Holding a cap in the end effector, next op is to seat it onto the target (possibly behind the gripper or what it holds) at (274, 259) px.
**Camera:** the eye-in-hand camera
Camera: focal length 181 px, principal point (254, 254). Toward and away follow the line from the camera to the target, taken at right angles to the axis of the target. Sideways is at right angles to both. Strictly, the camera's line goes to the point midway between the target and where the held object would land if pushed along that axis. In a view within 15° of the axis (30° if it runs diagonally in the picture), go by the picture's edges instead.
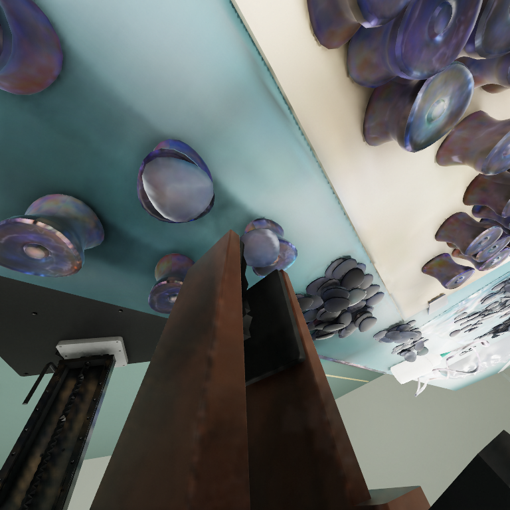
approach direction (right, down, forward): [-0.24, -0.60, 0.76]

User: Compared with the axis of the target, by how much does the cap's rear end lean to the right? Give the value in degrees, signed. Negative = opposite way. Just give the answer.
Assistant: -9
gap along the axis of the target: 2.5 mm
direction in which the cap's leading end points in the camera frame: [-0.08, -0.64, 0.77]
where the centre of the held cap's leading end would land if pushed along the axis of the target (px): (255, 245)

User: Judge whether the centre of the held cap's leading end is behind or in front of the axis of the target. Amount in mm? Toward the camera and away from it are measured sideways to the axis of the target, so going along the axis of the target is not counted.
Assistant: in front, 12.6 mm

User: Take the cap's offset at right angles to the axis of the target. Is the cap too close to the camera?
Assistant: Yes.
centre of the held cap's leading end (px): (257, 248)
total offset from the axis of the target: 13.4 mm
